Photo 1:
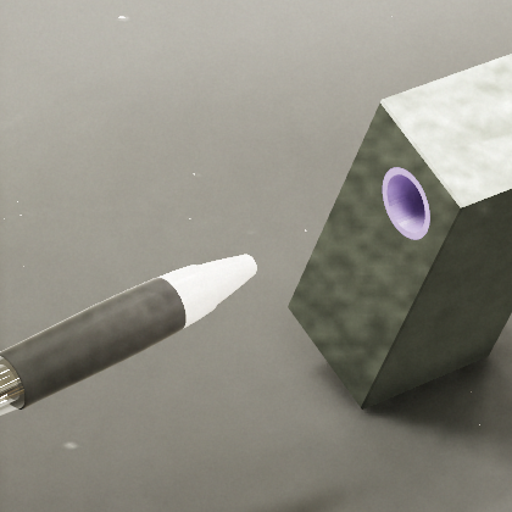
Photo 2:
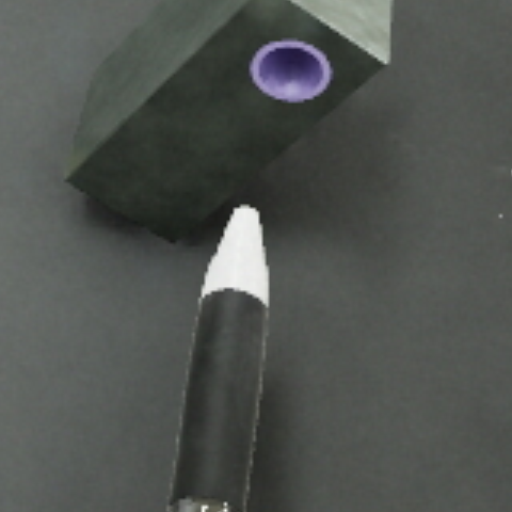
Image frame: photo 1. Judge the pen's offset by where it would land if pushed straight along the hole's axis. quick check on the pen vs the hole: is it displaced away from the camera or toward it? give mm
away from the camera, 5.0 mm

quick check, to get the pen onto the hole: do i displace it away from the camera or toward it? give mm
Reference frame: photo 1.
toward the camera, 5.0 mm

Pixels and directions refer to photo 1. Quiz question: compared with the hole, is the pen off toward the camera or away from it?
Away from it

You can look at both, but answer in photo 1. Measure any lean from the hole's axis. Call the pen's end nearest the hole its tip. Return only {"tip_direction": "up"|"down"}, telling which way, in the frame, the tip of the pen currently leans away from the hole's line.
{"tip_direction": "up"}

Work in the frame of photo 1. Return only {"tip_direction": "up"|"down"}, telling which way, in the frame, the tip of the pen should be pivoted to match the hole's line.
{"tip_direction": "down"}

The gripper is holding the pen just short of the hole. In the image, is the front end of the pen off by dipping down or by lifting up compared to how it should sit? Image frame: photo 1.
up

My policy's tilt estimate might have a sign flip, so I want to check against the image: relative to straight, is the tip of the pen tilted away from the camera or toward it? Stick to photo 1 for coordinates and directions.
The tip is tilted toward the camera.
